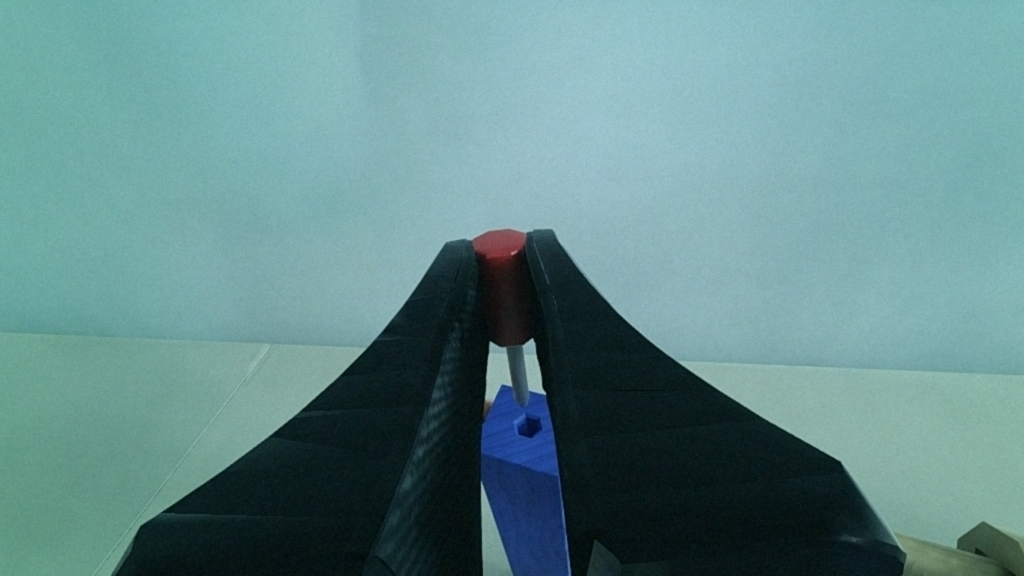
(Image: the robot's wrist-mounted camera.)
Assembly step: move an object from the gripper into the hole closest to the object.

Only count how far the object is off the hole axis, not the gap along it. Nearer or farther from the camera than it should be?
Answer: farther
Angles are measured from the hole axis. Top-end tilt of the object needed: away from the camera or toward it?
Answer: The top end needs tilting 9° toward the camera.
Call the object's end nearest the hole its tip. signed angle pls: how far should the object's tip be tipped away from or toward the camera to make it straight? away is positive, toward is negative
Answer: +9°
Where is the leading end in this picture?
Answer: (522, 404)
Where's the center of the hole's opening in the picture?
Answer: (527, 425)
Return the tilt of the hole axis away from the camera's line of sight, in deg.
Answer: 33 degrees
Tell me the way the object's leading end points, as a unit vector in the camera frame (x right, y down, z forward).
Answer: [0.12, 0.86, 0.50]
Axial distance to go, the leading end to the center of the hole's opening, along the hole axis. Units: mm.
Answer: 4.8 mm
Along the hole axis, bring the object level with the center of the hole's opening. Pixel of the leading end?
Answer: (524, 414)
